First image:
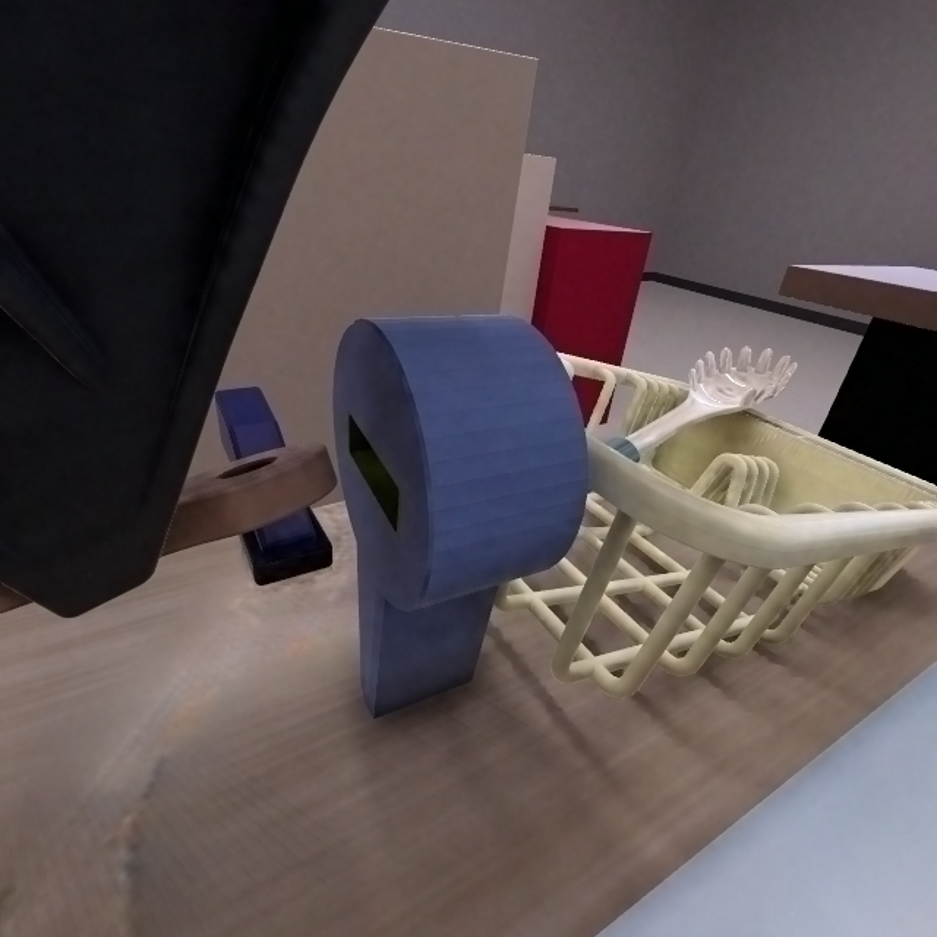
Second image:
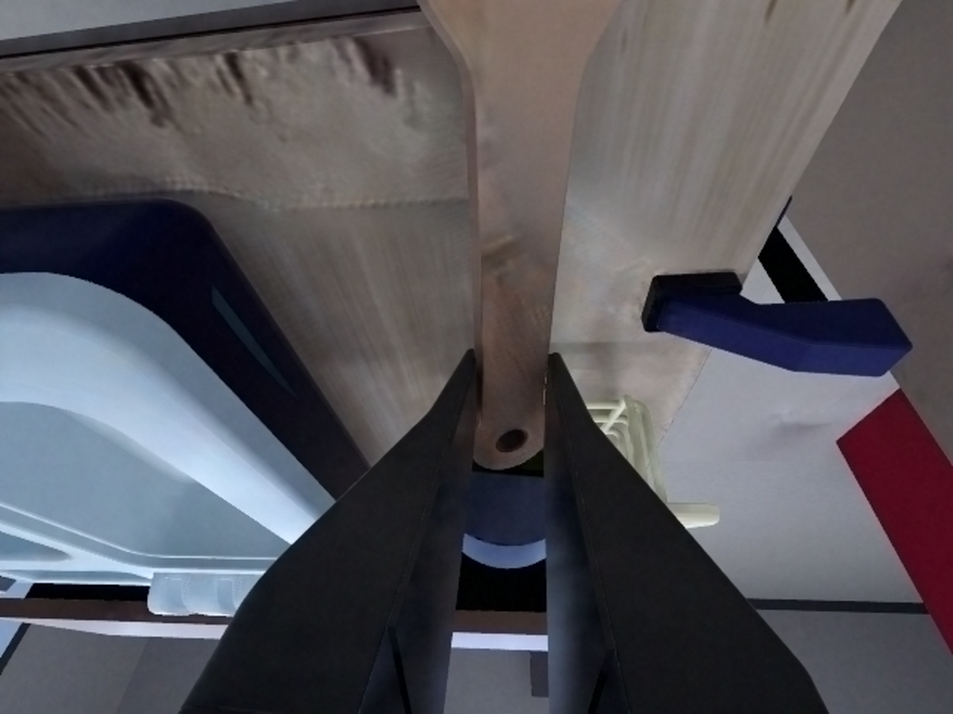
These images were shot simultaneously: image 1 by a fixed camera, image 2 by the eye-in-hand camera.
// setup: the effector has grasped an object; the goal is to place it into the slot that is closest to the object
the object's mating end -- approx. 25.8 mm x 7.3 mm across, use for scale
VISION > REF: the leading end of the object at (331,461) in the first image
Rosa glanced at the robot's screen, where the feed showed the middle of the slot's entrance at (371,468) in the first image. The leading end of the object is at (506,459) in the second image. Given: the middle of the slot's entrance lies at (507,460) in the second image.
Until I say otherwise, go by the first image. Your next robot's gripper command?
Swing the object's back end 10 deg toward the top of the picture and 7 deg toward the viewer, pivoting on its leading end. Turn it 24 deg clockwise, as seen from its back end. Shift the object 2.3 mm toward the bottom of the picture and 1.7 mm away from the viewer. Then push it straight in.
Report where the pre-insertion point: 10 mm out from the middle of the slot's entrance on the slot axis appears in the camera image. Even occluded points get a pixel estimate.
(316,477)
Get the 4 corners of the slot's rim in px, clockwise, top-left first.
(349,412), (399,489), (396,533), (349,452)
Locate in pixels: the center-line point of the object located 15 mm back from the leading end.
(243,491)
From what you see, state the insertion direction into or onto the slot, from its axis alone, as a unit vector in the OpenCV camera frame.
[0.88, -0.16, 0.45]
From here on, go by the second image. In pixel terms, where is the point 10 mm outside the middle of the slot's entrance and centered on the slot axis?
(507,447)
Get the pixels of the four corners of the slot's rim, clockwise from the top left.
(467,445), (549,451), (549,477), (464,470)
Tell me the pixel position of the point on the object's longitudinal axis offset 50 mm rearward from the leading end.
(512,330)
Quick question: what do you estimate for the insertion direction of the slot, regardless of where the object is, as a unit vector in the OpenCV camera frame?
[0.04, 0.63, 0.78]
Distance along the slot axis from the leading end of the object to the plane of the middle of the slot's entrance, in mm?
7.4 mm
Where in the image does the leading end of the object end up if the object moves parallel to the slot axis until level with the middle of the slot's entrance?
(506,468)
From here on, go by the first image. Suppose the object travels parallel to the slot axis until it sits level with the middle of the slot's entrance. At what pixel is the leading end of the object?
(371,455)
